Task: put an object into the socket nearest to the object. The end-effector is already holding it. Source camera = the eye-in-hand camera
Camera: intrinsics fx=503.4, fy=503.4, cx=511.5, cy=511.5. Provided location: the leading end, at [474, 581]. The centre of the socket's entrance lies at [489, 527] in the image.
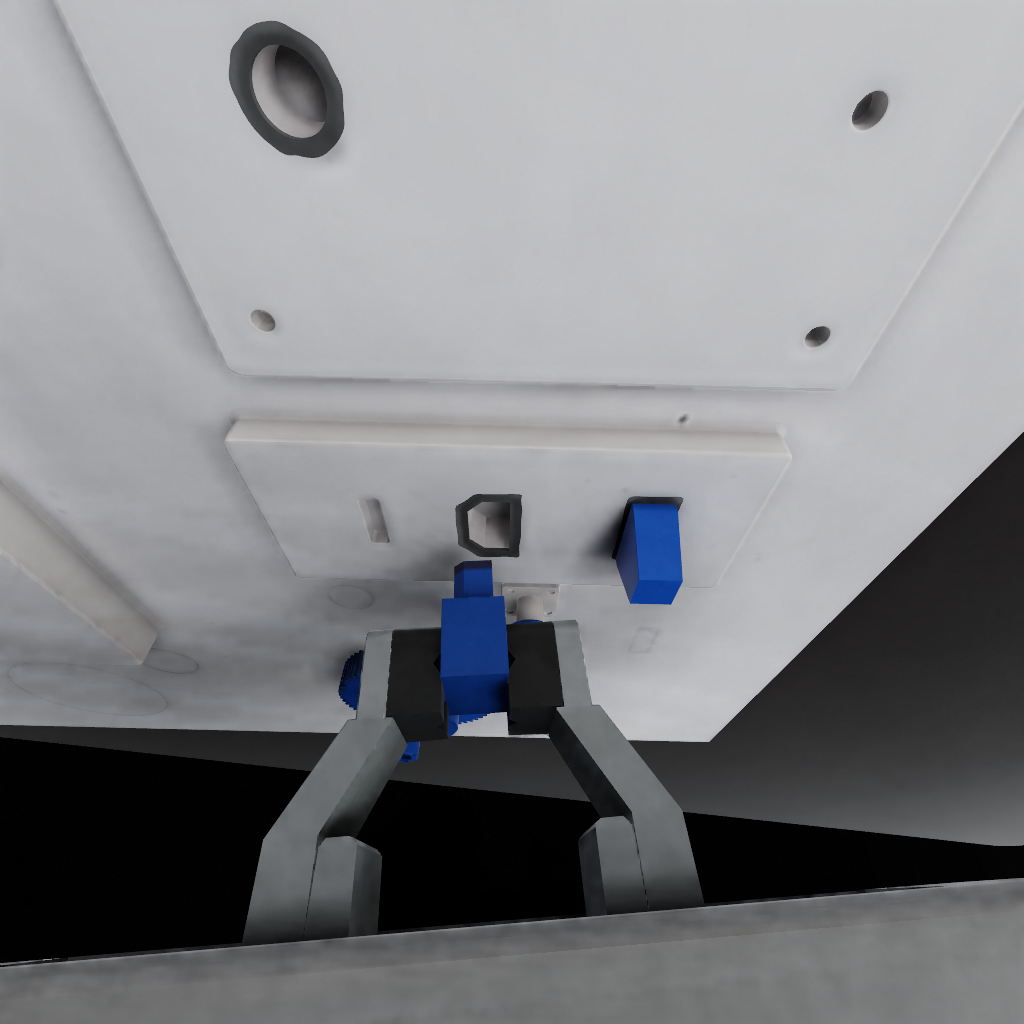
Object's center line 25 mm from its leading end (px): [476, 691]
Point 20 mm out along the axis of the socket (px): [484, 600]
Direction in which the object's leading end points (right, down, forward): [-0.07, -0.77, 0.64]
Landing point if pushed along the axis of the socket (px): [477, 534]
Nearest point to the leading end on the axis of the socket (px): [486, 574]
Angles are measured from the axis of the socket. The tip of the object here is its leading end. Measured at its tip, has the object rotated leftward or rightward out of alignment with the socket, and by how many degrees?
Leftward, 5°
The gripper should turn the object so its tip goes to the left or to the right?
So the tip goes to the right.
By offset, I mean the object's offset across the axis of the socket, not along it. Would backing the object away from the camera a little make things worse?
Yes
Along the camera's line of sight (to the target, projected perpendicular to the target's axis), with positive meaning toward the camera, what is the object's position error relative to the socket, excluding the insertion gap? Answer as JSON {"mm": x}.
{"mm": -3}
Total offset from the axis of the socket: 4 mm
